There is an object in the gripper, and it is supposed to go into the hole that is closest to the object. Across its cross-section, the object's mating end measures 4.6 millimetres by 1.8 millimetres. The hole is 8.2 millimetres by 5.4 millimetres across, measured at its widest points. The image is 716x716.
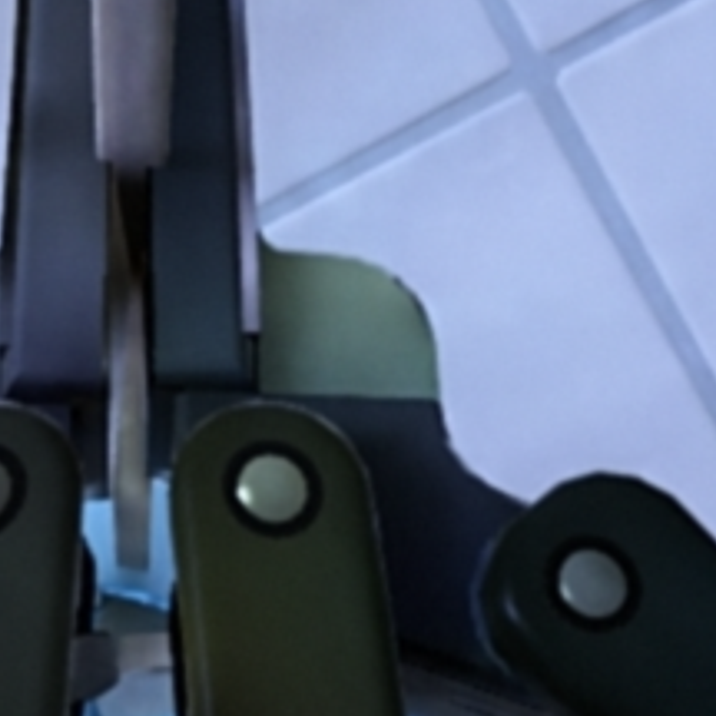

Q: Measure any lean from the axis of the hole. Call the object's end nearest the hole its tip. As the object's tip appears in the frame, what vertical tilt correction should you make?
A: Tip tilted down
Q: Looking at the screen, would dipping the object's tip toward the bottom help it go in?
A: Yes
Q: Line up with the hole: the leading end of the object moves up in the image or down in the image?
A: down
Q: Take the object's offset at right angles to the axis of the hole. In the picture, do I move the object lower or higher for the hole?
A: Move it lower in the picture.
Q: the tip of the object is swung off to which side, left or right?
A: left
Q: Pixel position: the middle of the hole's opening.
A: (147, 652)
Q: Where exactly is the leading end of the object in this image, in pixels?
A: (132, 566)
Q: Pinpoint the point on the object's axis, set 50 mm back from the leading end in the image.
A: (132, 476)
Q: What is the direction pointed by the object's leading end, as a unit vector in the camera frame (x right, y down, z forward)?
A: [-0.05, 0.46, 0.89]
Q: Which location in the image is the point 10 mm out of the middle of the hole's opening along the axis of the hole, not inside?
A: (143, 634)
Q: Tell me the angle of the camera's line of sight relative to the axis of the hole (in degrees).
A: 14 deg
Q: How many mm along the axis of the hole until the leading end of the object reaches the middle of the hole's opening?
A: Unclear when looking along the axis: about 5 to 33 mm. A look from the side would help.
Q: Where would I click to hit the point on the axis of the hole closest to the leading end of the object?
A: (137, 612)
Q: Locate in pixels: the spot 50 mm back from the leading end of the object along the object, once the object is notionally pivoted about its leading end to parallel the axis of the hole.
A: (101, 439)
